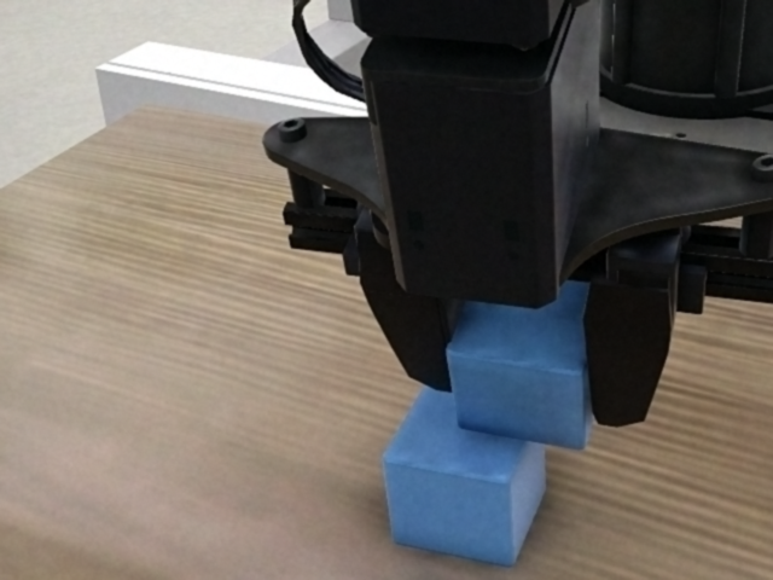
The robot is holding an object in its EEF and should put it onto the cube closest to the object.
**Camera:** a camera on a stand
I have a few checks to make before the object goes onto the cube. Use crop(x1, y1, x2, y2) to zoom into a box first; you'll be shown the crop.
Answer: crop(333, 140, 773, 580)
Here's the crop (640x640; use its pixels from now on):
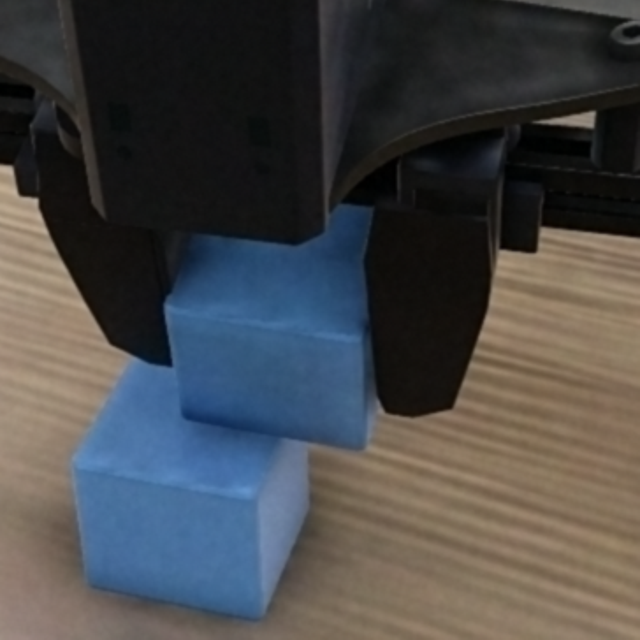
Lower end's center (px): (294, 365)
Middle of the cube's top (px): (190, 418)
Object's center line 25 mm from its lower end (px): (284, 259)
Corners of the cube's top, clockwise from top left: (131, 352), (306, 380), (255, 494), (68, 459)
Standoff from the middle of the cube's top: 0.0043 m
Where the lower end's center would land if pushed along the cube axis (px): (294, 387)
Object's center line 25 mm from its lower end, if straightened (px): (292, 229)

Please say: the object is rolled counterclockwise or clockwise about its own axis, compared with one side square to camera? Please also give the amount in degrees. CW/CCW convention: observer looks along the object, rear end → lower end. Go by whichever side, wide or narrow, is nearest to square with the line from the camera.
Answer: Clockwise, 19 degrees

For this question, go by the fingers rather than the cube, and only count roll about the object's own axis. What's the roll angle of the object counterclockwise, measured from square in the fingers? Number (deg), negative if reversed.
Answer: -3

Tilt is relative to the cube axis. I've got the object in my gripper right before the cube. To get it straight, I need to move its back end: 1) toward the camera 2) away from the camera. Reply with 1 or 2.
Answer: 2

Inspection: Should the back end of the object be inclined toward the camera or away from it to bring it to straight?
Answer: The back end should be inclined 16° away from the camera.

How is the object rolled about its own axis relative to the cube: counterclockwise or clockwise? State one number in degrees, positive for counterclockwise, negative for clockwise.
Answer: 0

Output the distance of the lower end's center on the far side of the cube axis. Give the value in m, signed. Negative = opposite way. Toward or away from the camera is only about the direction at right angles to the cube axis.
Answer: +0.0077

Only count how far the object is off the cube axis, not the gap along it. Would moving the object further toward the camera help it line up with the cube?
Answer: Yes

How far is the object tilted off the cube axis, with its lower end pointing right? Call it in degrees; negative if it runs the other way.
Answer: +4

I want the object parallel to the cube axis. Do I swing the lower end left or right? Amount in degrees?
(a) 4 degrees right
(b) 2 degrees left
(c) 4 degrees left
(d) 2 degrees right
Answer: c

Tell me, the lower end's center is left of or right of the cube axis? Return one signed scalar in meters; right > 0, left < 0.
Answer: +0.0164
